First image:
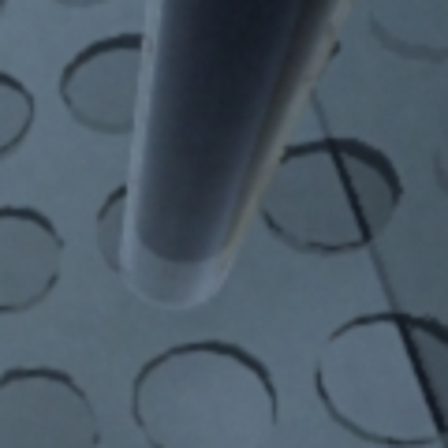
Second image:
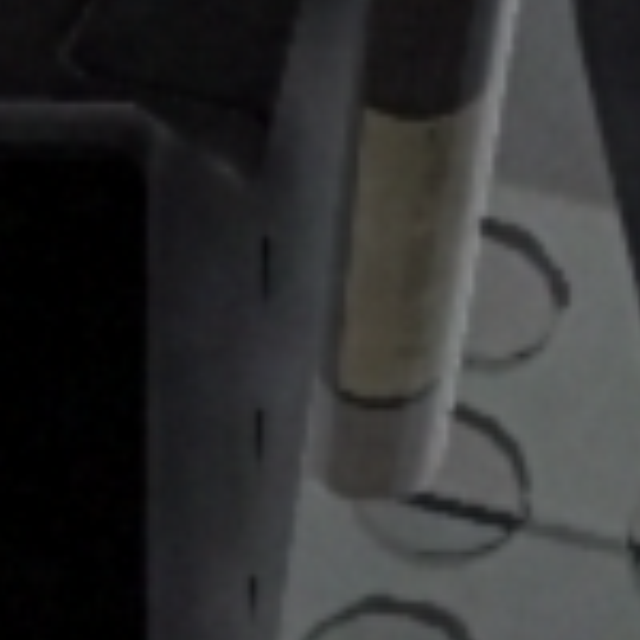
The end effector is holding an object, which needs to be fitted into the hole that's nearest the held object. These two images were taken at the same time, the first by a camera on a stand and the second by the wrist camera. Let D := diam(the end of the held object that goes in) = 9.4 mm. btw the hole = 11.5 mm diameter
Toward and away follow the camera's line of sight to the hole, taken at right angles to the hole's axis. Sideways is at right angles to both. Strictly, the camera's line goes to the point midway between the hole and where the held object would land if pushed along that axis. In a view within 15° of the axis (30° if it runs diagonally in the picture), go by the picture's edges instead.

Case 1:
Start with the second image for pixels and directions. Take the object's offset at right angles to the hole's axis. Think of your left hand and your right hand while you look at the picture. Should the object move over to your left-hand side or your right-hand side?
It should move over to the right-hand side.

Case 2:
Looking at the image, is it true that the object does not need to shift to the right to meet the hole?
No

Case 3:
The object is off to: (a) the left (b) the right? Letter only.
a

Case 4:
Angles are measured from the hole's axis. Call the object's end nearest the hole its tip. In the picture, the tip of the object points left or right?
right

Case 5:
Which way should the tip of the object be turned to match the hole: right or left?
Left

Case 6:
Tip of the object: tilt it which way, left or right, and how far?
6° to the left
